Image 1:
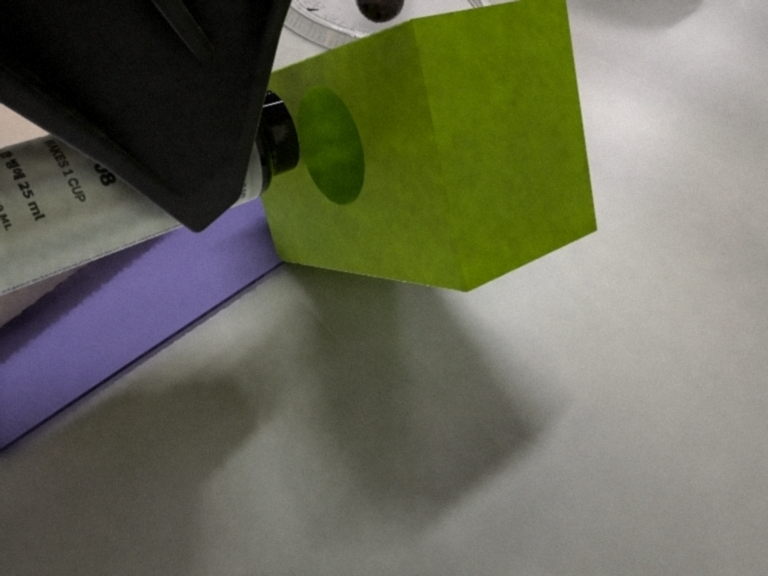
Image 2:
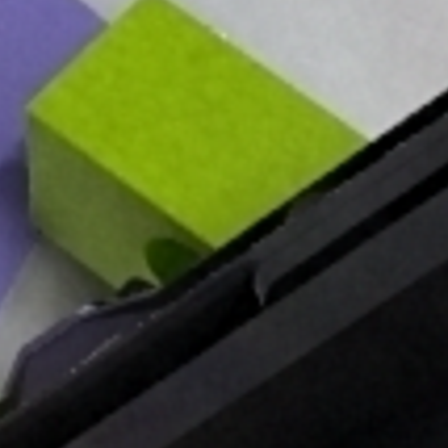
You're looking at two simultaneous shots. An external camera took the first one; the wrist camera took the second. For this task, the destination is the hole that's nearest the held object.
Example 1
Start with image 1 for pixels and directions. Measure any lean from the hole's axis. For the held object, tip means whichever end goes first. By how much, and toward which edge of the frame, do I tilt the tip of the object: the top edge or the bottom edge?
4° toward the bottom edge
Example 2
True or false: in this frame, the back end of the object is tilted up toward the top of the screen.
False
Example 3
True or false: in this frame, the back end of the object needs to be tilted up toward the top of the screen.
True
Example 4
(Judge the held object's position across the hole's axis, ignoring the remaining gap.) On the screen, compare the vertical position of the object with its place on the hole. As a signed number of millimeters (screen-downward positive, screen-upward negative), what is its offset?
-6.5 mm
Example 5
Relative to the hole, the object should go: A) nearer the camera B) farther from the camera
A
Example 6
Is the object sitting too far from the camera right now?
Yes
